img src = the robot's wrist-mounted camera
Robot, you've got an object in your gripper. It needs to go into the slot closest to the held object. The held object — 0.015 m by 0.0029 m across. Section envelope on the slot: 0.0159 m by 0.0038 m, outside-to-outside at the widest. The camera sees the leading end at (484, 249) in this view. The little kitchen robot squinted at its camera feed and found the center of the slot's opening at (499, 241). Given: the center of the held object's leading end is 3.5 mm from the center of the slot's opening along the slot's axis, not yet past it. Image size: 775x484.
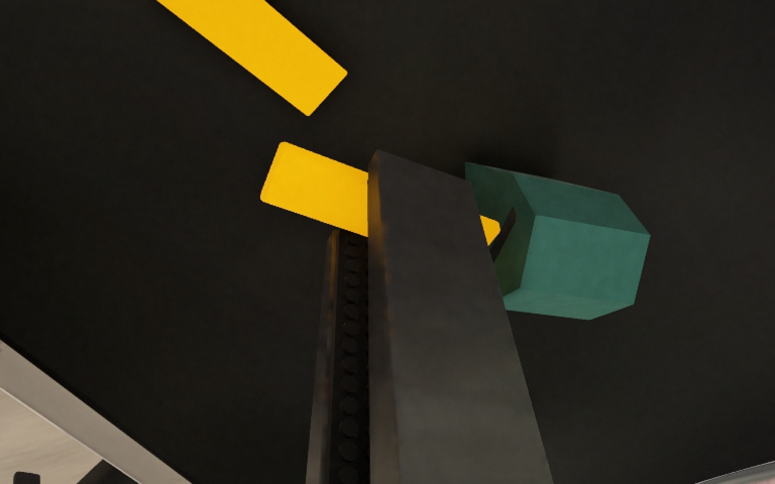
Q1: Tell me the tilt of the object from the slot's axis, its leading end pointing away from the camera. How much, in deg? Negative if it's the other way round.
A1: +1
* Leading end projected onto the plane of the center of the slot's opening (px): (497, 251)

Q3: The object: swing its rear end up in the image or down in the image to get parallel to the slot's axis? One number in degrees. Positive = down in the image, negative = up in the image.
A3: +10

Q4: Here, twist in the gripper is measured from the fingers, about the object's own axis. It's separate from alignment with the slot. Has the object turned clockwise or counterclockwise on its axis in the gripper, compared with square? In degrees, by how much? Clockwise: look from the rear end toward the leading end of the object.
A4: Counterclockwise, 2°

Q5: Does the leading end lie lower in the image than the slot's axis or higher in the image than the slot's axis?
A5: Lower

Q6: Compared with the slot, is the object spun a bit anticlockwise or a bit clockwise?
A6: clockwise

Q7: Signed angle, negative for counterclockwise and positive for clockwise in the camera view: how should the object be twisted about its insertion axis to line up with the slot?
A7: -7°
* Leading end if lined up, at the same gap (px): (485, 239)
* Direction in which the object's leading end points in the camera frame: [0.91, 0.31, 0.28]
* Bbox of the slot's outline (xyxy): [484, 209, 514, 269]
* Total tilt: 10°
